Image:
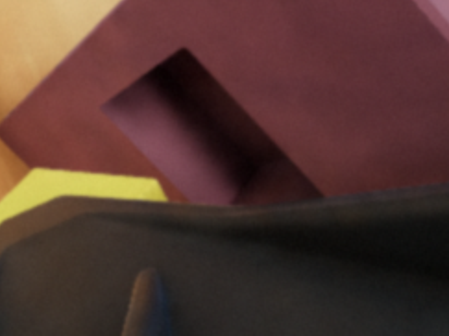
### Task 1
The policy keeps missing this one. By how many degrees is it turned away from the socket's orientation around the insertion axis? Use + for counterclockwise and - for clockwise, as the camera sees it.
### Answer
-24°

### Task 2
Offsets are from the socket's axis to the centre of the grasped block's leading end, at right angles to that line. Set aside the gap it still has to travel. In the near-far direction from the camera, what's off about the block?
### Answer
It's too far from the camera.

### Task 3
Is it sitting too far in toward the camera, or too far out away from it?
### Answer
Too far out away from it

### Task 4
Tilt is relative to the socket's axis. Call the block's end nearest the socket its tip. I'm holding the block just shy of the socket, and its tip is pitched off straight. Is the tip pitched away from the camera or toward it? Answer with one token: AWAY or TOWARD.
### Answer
AWAY

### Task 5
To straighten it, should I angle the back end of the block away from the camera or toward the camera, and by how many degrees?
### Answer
Away from the camera, 6 degrees
